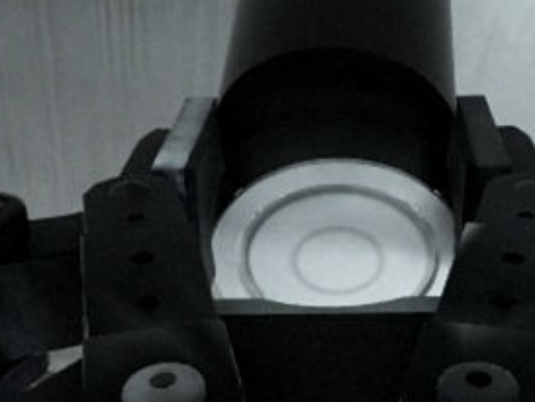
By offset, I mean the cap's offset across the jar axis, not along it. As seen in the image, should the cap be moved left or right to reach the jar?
Left
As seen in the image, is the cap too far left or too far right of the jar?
Too far right
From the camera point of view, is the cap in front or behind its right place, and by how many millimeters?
Behind, 10.2 mm
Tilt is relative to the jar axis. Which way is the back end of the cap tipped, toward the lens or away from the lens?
Toward the lens
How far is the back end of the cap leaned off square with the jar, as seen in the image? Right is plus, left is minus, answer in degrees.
3°
